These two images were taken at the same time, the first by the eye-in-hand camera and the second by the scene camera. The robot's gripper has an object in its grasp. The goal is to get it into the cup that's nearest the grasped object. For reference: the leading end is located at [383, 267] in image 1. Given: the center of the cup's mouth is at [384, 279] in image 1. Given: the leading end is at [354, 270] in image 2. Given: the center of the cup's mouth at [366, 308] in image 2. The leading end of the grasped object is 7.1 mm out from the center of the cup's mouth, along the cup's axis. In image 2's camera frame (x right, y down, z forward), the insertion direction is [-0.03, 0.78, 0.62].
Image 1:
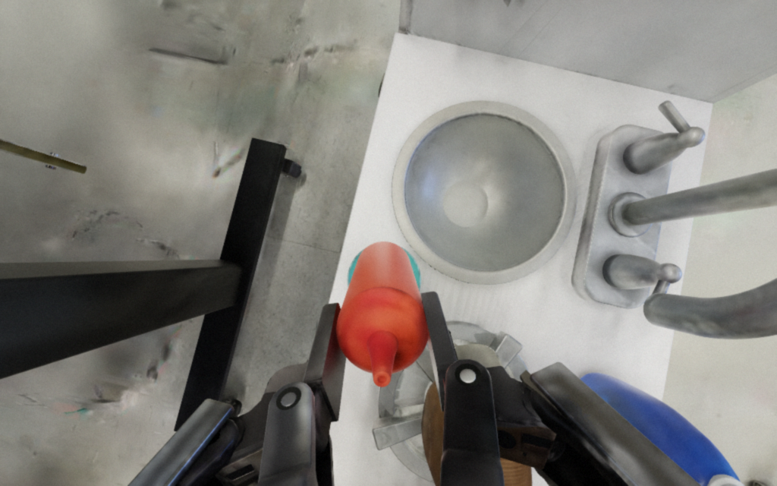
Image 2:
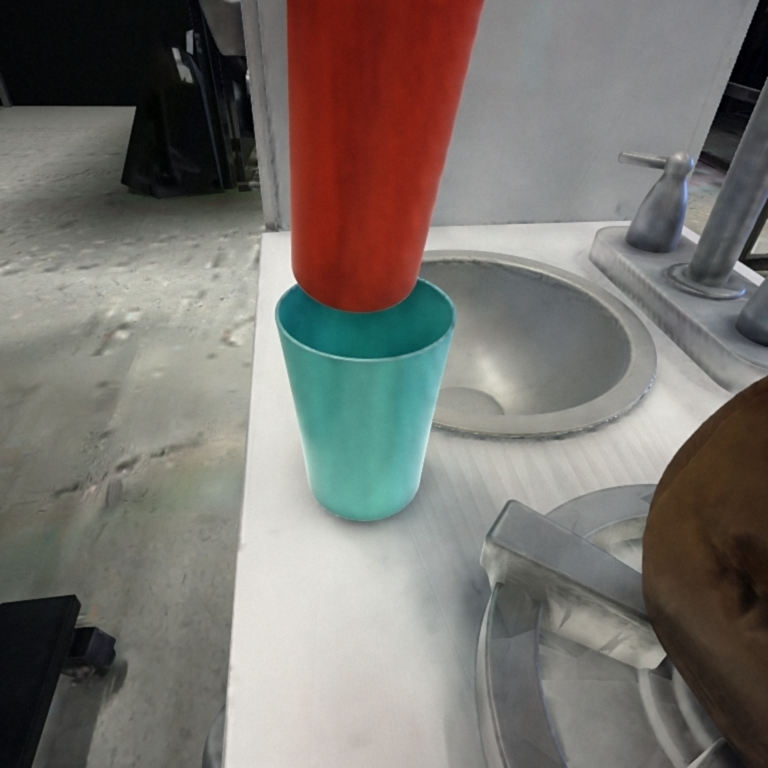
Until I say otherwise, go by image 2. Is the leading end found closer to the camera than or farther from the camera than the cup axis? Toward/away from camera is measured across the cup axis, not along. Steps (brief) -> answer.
Leading end at [354, 270], cup at [366, 308]
Gap along the axis ≈ 7.1 mm
Pushed straight in, it lands at [354, 293]
Its miss has a component of 14.3 px farther from the camera
Scale that way ≈ 1.8 px/mm
Offset = 14.3 / 1.8 = 7.9 mm
=> farther

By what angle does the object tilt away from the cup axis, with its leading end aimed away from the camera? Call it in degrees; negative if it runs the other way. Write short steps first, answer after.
If it were straight, the object would be seen about 64° from end-on
It's seen about 49° from end-on
Its tail end leans 64 - 49 = 15° closer to the camera, so its leading end points farther from the camera
=> 15

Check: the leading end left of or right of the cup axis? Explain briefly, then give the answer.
Leading end at [354, 270], cup at [366, 308]
Gap along the axis ≈ 7.1 mm
Pushed straight in, it lands at [354, 293]
Its miss has a component of 11.5 px left
Scale that way ≈ 3.63 px/mm
Offset = 11.5 / 3.63 = 3.2 mm
=> left

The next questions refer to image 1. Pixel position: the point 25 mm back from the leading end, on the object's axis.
[383, 279]

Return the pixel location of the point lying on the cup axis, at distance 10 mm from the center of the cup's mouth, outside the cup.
[384, 280]

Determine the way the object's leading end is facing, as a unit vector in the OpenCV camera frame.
[-0.01, -0.21, 0.98]

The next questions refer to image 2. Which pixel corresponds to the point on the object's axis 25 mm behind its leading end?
[363, 189]

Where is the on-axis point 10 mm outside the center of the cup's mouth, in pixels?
[366, 274]

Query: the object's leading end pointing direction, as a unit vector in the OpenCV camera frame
[-0.13, 0.60, 0.79]

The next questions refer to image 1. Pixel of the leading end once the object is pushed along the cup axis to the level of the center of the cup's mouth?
[383, 266]

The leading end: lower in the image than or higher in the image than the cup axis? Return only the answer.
higher

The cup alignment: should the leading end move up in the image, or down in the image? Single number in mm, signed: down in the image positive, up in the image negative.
8.5
